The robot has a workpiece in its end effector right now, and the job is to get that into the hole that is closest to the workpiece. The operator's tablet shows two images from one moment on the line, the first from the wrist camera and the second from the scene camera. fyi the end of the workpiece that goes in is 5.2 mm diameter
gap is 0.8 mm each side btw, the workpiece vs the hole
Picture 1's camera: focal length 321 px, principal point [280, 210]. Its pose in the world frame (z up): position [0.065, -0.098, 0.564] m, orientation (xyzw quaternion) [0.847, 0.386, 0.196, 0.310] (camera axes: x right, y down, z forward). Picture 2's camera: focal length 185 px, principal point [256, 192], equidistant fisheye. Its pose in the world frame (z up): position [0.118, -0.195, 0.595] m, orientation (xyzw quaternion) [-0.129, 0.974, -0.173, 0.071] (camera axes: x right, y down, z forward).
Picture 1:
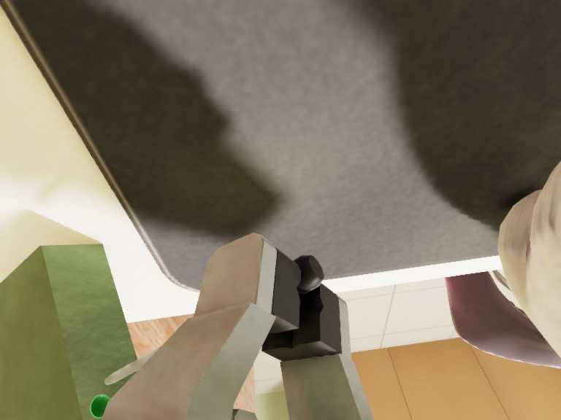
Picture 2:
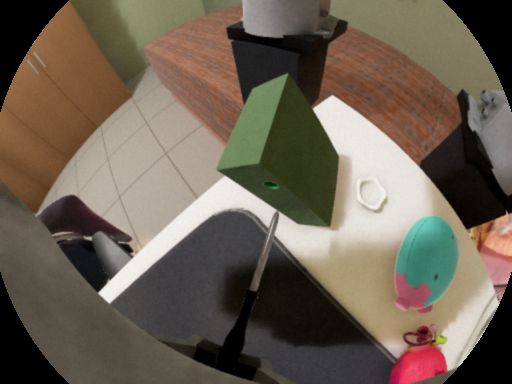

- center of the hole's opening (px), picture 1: [100, 406]
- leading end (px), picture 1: [104, 382]
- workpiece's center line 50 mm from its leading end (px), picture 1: [208, 326]
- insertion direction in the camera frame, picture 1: [-0.77, 0.51, 0.37]
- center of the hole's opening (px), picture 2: [271, 185]
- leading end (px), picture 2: [277, 210]
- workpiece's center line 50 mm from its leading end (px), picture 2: [243, 318]
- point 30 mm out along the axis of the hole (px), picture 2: [251, 253]
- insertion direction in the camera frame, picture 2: [0.28, -0.91, 0.32]
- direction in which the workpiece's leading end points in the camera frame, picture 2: [0.30, -0.91, 0.29]
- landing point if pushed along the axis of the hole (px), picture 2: [282, 191]
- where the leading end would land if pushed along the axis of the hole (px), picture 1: [90, 390]
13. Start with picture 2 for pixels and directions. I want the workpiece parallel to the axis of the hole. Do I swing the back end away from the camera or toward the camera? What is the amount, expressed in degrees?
toward, 1 degree
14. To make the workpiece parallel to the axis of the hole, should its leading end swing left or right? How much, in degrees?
left, 1 degree
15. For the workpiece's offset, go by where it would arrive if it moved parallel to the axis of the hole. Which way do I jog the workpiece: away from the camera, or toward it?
toward
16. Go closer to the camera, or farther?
Closer.
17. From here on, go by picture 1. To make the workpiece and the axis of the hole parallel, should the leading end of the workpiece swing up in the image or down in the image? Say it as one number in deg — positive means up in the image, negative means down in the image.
0
